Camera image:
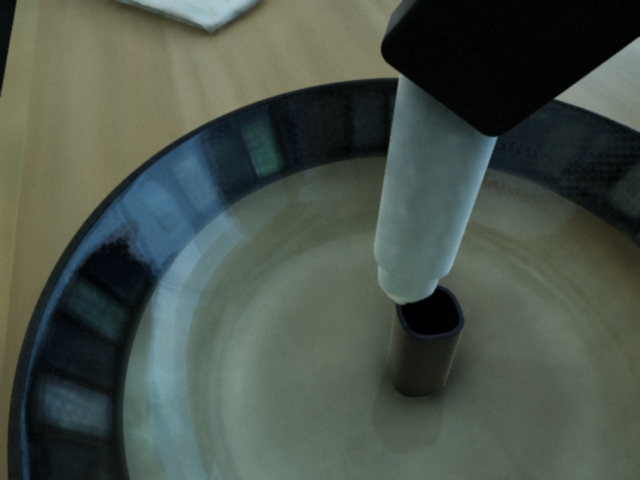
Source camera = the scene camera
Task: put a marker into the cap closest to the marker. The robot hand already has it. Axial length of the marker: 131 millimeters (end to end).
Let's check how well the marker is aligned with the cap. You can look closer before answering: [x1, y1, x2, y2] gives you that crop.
[270, 130, 490, 350]
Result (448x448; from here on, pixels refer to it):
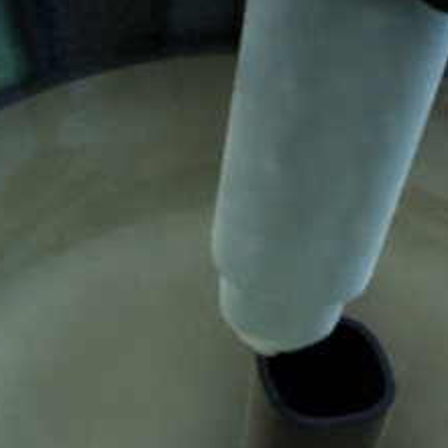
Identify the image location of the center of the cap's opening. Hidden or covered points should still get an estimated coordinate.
(324, 368)
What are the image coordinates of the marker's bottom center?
(266, 347)
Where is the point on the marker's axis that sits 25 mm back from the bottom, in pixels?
(293, 237)
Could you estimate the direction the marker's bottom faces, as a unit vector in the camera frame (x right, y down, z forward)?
[0.00, 0.59, 0.80]
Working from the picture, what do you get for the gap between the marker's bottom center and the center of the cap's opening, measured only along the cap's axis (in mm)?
5 mm
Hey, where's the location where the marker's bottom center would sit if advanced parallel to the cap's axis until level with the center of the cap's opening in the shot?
(263, 370)
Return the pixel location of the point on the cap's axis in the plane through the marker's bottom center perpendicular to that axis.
(329, 346)
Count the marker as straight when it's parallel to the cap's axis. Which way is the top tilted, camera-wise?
Toward the camera.
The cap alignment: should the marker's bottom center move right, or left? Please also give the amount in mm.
right, 8 mm
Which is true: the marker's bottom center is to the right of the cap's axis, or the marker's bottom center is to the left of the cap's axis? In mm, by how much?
left, 8 mm
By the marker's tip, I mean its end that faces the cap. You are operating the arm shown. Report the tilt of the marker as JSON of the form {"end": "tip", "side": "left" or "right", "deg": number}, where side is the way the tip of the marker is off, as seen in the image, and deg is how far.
{"end": "tip", "side": "left", "deg": 3}
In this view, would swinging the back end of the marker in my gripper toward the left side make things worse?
No
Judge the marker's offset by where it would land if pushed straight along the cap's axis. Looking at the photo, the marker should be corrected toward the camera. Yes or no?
No
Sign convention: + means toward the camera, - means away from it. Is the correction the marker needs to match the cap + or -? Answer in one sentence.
The correction is -.
